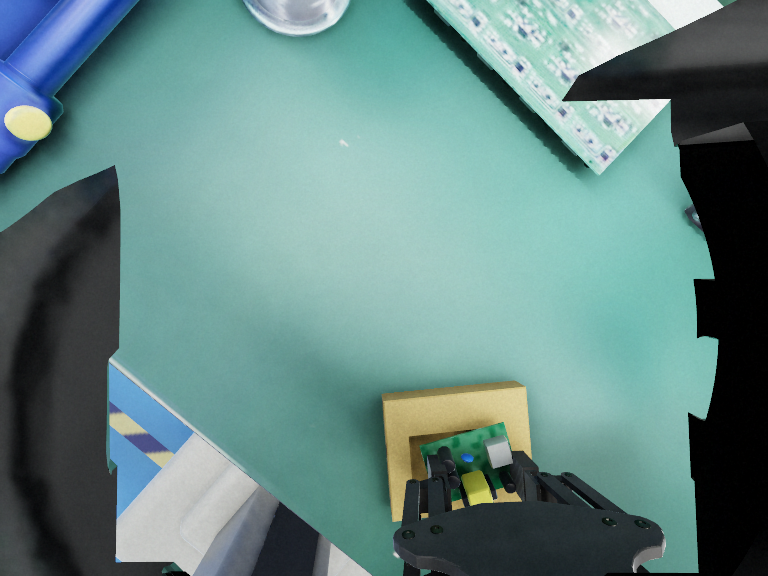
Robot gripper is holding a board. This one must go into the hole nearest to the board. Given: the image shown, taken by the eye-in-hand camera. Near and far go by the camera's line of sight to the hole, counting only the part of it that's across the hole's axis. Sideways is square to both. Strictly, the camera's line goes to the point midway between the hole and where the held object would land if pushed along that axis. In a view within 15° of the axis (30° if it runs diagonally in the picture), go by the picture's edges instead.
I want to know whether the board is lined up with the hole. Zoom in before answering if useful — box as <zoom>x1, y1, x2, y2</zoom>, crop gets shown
<zoom>380, 390, 550, 560</zoom>
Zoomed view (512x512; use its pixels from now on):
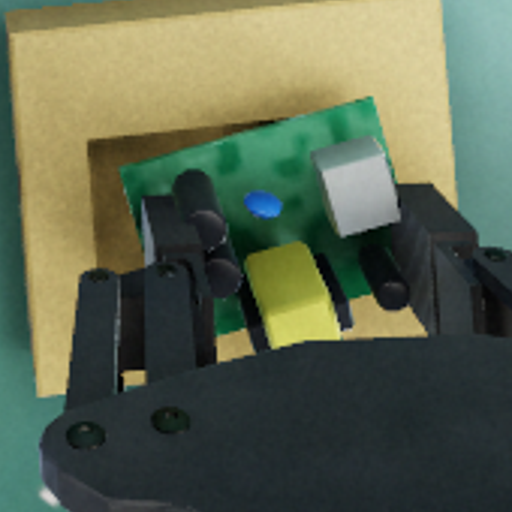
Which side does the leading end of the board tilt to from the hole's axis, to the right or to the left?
right
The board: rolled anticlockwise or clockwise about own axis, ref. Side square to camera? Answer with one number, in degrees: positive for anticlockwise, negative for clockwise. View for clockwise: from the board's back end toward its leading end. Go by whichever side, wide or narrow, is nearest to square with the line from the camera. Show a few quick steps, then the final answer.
Across its leading end, its midline runs from (144, 256) to (397, 185)
Square to the camera, that would run from (149, 267) to (393, 173)
So it's rolled about 6° clockwise
Answer: -6
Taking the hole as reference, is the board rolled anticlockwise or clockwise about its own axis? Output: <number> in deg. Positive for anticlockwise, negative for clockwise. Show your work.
Across its leading end, its midline runs from (144, 256) to (397, 185)
Matched to the hole, that would run from (140, 229) to (401, 212)
So it's rolled about 12° anticlockwise
Answer: 12
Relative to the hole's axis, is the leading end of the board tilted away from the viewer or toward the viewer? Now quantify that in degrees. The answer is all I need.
2° toward
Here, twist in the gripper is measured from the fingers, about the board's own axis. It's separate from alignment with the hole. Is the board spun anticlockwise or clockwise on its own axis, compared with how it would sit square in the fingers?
anticlockwise
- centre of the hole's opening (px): (219, 221)
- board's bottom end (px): (270, 221)
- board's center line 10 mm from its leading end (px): (284, 254)
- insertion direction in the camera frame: [-0.07, 0.01, 1.00]
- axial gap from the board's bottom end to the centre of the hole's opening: 9.4 mm
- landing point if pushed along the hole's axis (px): (254, 196)
